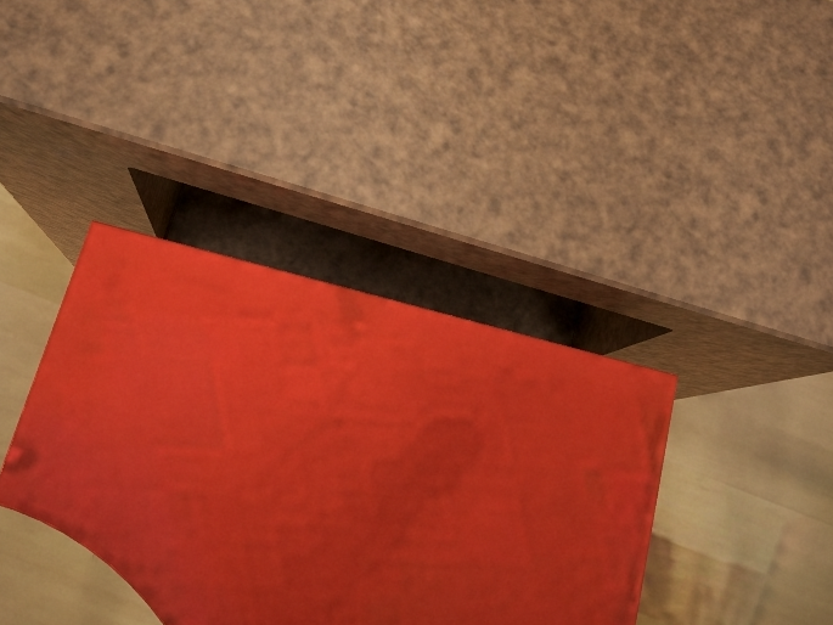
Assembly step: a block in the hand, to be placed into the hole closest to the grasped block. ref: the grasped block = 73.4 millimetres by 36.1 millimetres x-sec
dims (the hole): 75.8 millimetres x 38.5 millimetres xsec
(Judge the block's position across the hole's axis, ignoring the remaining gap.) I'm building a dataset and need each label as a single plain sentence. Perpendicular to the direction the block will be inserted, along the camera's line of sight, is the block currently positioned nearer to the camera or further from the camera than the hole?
It is positioned nearer to the camera.
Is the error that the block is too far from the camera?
No
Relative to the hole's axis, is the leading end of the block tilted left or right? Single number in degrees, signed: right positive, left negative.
0
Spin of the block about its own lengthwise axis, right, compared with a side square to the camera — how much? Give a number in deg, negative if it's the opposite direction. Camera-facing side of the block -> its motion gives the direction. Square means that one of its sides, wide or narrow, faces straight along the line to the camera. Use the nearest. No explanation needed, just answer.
0
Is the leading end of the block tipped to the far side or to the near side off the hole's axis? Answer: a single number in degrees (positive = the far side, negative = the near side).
-2
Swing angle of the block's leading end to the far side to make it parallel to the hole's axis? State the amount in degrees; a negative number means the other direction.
2
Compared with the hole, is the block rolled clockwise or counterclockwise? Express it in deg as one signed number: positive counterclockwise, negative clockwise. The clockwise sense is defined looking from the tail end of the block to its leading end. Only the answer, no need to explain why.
6
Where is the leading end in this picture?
[376, 323]
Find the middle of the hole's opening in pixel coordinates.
[385, 283]
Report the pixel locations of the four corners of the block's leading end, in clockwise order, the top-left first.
[90, 218], [680, 374], [589, 401], [157, 286]
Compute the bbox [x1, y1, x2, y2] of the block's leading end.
[90, 218, 680, 401]
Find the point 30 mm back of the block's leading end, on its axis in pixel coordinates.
[319, 537]
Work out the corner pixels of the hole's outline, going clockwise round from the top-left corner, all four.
[126, 166], [675, 330], [568, 367], [160, 247]
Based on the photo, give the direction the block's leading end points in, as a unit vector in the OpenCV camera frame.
[0.25, -0.94, 0.24]
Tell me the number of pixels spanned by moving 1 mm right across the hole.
6.5
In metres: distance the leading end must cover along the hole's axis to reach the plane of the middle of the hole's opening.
0.0082 m
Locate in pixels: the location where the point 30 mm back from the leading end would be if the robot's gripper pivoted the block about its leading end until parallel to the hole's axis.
[319, 537]
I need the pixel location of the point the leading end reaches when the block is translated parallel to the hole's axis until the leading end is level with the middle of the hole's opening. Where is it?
[391, 269]
